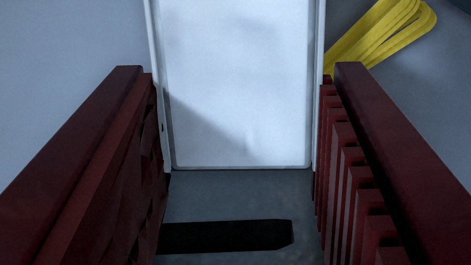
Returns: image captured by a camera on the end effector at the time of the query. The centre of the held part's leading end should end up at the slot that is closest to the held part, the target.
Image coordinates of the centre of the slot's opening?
[209, 236]
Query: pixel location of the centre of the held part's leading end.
[241, 169]
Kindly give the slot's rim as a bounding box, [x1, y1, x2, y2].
[120, 218, 295, 256]
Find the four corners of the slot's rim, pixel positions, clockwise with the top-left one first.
[130, 224], [291, 218], [295, 249], [120, 256]
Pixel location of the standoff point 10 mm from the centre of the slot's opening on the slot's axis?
[204, 184]
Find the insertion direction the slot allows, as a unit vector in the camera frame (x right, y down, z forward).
[0.04, 0.88, 0.47]
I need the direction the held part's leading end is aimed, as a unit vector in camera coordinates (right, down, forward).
[0.03, 0.89, 0.46]
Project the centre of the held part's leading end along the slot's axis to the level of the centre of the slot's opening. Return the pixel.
[245, 233]
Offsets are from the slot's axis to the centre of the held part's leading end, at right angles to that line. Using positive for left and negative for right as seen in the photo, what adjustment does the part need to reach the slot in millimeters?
+5.8 mm
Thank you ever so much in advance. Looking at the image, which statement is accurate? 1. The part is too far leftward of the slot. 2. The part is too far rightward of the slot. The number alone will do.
2
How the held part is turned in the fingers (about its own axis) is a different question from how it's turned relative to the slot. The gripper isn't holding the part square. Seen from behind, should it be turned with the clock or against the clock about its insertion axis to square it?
It should be turned against the clock.
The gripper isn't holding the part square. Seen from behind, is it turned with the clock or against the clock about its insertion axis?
It's turned with the clock.
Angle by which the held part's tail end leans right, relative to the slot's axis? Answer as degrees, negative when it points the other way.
0.8
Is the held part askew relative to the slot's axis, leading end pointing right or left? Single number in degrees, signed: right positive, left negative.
-0.8
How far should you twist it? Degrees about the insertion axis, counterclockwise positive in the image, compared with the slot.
+2.5
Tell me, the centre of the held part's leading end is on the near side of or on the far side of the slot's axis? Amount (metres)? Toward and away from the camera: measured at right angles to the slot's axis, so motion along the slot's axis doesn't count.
0.0000 m
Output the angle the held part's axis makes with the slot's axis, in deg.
1.0
